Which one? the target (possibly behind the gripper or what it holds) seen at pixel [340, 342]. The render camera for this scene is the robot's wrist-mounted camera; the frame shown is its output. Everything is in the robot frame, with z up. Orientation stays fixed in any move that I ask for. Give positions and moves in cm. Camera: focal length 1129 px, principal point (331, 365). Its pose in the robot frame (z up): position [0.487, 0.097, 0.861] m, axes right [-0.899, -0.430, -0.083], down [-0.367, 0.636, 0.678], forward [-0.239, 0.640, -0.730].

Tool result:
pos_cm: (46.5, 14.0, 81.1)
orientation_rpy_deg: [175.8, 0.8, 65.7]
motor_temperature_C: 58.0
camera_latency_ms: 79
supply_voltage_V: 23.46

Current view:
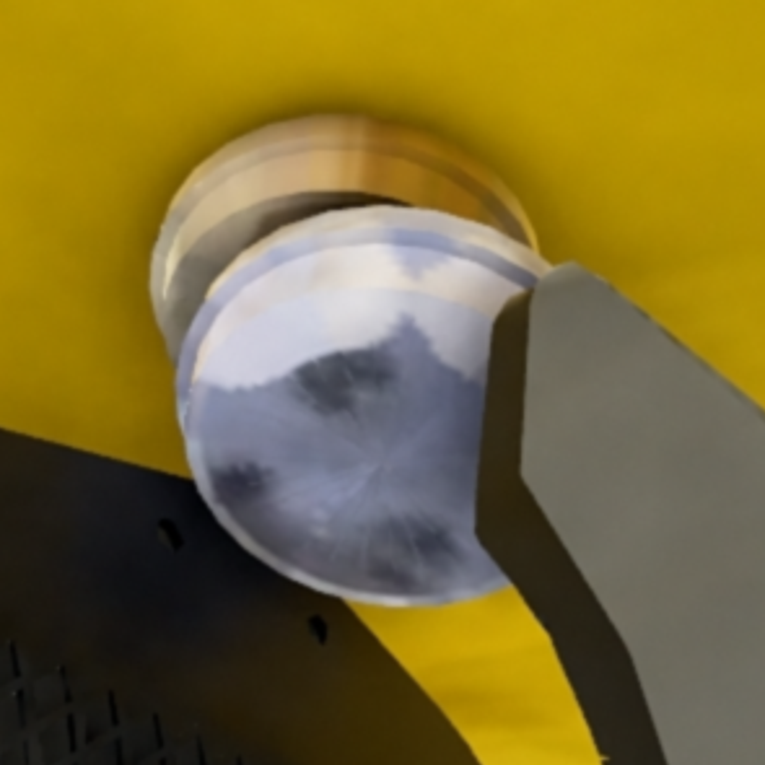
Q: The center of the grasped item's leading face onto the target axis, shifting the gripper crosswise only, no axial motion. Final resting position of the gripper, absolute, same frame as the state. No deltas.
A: (46.8, 14.2, 81.1)
